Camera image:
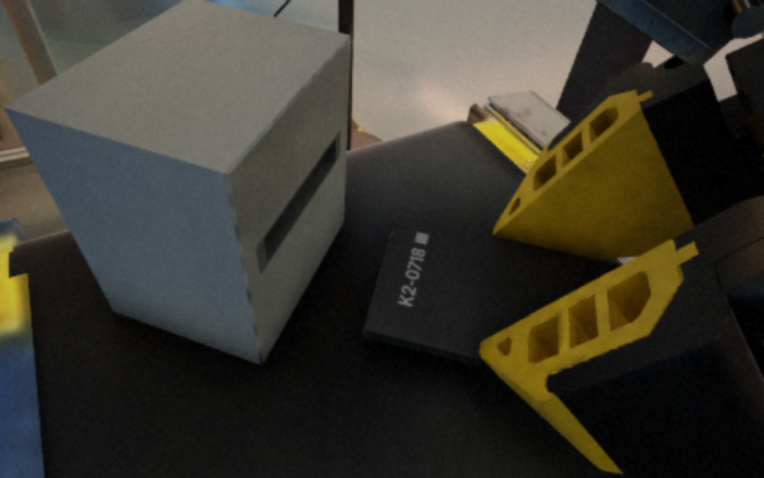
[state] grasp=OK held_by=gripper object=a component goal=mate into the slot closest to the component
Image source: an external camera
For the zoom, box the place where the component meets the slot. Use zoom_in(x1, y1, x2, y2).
zoom_in(240, 48, 670, 478)
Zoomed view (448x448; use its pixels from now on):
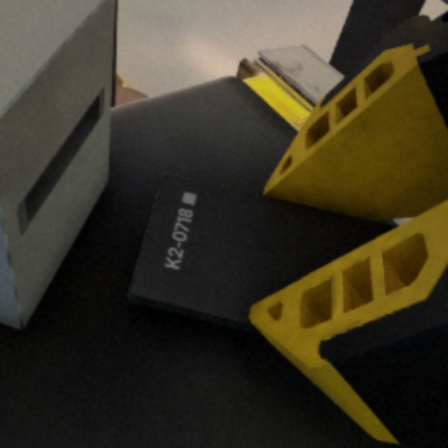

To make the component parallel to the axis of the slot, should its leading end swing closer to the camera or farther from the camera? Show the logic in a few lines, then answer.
If it were straight, the component would be seen about 82° from end-on
It's seen about 85° from end-on
Its rear end leans 85 - 82 = 3° farther from the camera, so its leading end points closer to the camera
Answer: farther

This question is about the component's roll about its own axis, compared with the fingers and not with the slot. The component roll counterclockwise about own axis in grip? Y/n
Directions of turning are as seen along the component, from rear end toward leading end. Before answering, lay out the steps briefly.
Across its leading end, its midline runs from (127, 297) to (163, 176)
Square in the fingers, that would run from (128, 289) to (161, 185)
So it's rolled about 13° counterclockwise
Answer: yes

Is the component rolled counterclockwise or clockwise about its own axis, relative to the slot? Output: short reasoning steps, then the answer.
Across its leading end, its midline runs from (127, 297) to (163, 176)
Matched to the slot, that would run from (128, 289) to (161, 185)
So it's rolled about 13° counterclockwise
Answer: counterclockwise

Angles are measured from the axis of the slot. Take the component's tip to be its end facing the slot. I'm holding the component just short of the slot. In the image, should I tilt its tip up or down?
Up

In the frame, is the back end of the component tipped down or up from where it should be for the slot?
up

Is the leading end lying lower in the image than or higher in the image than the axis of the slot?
lower

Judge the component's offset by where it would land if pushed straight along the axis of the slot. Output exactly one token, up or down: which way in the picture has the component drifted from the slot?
down

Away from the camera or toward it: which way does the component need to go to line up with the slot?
toward

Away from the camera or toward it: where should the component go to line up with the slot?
Toward it

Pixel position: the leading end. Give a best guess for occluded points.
(146, 232)

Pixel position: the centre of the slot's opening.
(66, 153)

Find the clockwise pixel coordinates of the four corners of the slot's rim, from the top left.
(99, 93), (99, 118), (28, 224), (24, 199)

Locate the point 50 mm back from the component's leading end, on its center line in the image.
(304, 271)

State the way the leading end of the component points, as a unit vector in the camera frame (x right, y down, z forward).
[-0.97, -0.23, 0.10]

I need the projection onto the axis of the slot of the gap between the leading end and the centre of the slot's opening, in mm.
24.7 mm

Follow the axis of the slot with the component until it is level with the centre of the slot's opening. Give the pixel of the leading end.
(74, 209)

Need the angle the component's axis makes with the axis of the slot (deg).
5°
